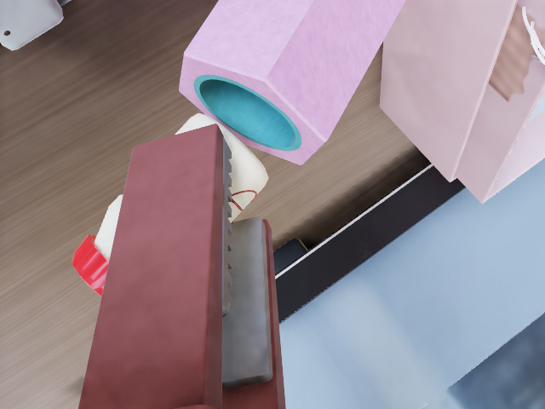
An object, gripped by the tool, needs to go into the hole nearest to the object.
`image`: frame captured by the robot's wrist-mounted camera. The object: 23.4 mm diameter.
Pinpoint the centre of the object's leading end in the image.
(236, 143)
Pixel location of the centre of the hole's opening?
(247, 115)
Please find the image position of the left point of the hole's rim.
(199, 85)
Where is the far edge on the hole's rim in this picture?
(237, 131)
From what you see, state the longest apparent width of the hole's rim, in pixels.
111
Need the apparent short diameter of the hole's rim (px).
40
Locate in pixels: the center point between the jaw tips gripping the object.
(207, 193)
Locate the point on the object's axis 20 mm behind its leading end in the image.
(177, 207)
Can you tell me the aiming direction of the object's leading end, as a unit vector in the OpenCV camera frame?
[0.67, -0.74, 0.07]
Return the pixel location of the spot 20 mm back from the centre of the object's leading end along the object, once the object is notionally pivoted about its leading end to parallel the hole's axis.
(191, 216)
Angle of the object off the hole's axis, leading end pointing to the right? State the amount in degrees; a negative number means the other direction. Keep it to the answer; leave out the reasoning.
11.2
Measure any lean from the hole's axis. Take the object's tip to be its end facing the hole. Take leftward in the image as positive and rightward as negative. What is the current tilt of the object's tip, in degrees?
-11.2°
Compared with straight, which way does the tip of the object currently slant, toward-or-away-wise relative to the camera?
Toward the camera
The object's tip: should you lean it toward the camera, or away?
away
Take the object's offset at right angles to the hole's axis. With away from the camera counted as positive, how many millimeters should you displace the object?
-6.4 mm
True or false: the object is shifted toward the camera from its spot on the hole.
False
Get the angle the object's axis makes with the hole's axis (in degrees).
16.6
